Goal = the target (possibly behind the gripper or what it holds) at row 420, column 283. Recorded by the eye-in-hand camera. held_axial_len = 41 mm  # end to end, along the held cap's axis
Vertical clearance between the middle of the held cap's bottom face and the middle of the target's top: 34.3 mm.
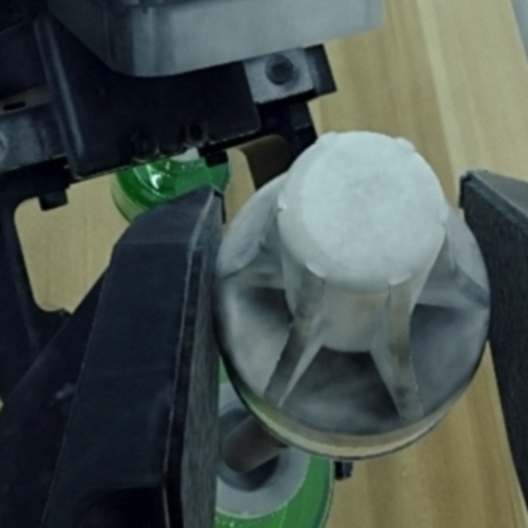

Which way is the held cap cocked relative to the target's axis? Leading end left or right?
right
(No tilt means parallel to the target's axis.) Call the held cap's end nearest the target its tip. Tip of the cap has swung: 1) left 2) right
2
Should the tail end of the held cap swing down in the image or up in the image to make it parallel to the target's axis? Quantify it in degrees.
4° up
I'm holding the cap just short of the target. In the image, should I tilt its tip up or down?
Down
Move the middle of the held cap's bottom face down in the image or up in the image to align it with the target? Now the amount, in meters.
0.0046 m down
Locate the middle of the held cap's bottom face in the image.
[343, 324]
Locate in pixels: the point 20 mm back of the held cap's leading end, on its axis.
[350, 278]
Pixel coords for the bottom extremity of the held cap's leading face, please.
[351, 461]
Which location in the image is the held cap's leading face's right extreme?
[471, 324]
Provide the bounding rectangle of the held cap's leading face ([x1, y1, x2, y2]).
[218, 203, 471, 461]
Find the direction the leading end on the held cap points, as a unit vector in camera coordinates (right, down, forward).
[0.07, 0.47, 0.88]
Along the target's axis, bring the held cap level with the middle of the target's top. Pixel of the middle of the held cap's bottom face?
[271, 386]
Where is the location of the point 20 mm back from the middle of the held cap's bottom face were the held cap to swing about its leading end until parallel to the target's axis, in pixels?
[409, 266]
